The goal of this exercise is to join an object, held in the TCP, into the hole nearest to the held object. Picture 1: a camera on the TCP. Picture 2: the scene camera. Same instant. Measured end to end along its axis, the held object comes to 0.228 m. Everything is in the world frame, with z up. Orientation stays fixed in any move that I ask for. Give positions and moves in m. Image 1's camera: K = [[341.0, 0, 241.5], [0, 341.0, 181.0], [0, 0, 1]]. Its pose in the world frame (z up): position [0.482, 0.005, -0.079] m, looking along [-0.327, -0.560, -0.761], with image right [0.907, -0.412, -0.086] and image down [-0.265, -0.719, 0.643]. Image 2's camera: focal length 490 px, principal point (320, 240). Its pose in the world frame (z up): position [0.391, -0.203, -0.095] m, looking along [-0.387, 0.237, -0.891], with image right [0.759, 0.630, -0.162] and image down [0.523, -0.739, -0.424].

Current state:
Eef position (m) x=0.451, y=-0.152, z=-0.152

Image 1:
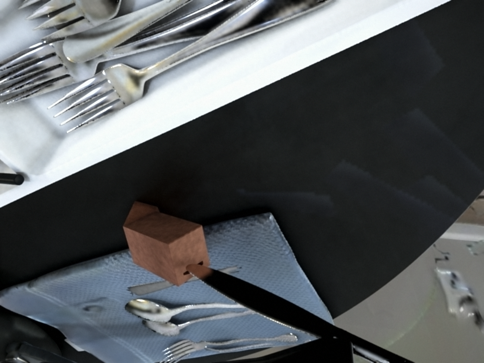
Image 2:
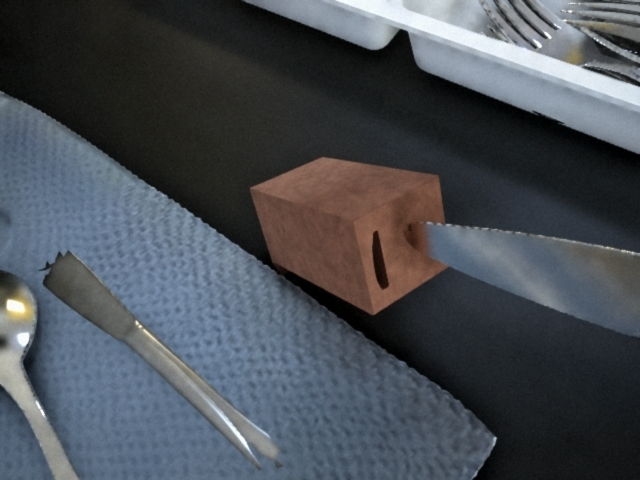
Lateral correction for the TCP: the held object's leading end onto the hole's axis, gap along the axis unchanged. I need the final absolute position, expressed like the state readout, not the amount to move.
x=0.452, y=-0.162, z=-0.154
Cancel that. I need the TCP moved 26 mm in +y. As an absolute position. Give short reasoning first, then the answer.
Now at x=0.451, y=-0.152, z=-0.152
Move by x=0.000, y=0.026, z=0.000
x: 0.451 + 0.000 = 0.451
y: -0.152 + 0.026 = -0.126
z: -0.152 + 0.000 = -0.152
So: x=0.451, y=-0.126, z=-0.152
